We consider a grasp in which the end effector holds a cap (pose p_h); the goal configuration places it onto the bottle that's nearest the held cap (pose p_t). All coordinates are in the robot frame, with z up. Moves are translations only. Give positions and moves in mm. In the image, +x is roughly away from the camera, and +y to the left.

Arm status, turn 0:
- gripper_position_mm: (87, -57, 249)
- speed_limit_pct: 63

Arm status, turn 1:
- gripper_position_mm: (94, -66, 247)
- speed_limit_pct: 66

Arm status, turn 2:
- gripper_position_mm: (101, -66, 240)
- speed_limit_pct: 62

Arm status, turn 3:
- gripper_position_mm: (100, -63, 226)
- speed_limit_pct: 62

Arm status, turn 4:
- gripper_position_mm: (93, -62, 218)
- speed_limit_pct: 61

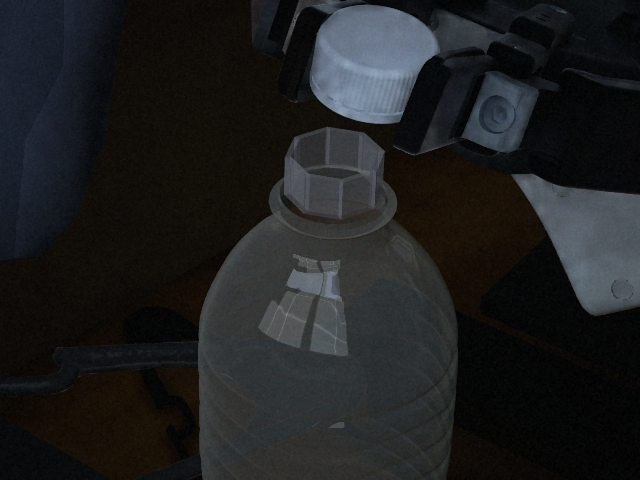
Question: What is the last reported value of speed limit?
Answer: 61%
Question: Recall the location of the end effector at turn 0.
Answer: (87, -57, 249)
